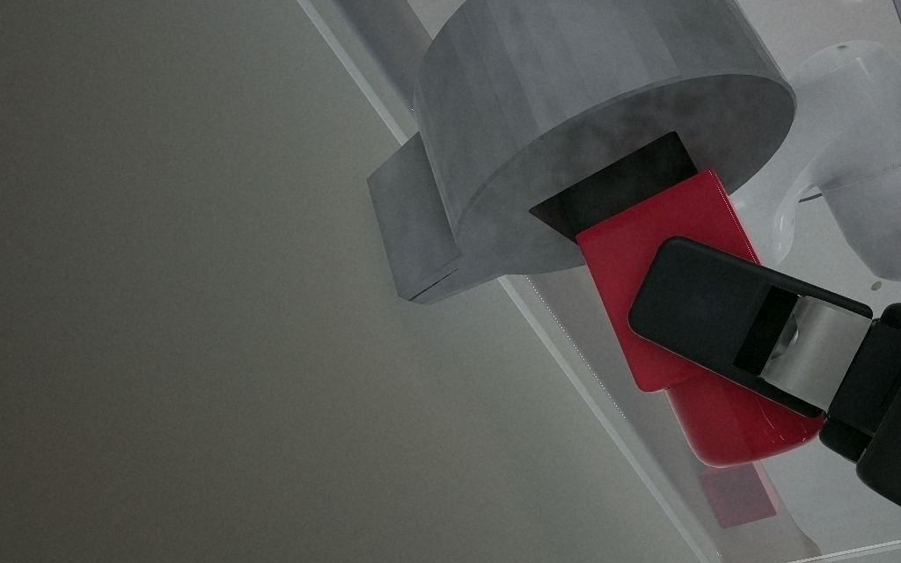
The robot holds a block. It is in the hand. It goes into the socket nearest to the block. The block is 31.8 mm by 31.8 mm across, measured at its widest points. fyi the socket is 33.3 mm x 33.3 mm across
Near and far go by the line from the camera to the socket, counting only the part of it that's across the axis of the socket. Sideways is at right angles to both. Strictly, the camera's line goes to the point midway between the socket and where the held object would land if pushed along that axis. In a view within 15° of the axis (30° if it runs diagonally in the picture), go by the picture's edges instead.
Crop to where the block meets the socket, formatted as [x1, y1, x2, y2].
[420, 113, 870, 563]
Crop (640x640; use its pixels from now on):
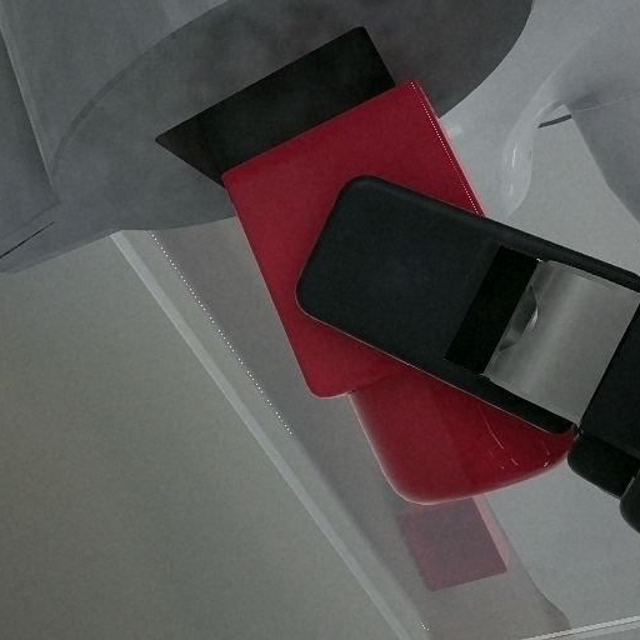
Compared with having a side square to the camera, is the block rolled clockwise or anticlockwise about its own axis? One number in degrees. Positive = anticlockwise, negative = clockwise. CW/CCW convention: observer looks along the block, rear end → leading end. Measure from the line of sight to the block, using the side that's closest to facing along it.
+7
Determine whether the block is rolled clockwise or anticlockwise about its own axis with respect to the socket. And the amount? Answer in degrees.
Anticlockwise, 1°
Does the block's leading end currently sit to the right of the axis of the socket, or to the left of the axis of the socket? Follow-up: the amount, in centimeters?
Right, 0.53 cm
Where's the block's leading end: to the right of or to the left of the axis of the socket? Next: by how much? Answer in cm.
Right, 0.53 cm
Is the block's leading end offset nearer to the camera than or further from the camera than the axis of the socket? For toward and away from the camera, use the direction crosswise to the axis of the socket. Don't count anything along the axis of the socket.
Further
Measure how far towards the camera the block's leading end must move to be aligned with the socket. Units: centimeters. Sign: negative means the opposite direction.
+1.12
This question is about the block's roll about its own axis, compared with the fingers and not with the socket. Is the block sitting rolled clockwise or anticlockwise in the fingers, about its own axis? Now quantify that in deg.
0°
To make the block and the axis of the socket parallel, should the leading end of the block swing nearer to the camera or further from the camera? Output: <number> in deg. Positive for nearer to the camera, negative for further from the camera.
-4
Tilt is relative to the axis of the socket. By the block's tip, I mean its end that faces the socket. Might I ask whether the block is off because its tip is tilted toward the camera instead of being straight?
Yes
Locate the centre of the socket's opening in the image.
(284, 119)
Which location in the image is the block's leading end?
(335, 149)
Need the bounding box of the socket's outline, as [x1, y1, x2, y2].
[151, 23, 404, 190]
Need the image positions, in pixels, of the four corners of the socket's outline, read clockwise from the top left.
(151, 139), (362, 23), (404, 101), (227, 190)
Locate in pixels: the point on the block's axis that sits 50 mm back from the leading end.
(469, 440)
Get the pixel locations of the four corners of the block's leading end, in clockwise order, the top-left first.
(218, 174), (414, 76), (443, 125), (276, 204)
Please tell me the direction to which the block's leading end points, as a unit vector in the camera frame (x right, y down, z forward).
[-0.30, -0.90, 0.30]
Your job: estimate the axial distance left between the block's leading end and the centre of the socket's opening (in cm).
0.40 cm
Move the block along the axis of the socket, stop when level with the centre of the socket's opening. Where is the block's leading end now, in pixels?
(326, 129)
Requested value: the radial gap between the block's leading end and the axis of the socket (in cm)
1.24 cm
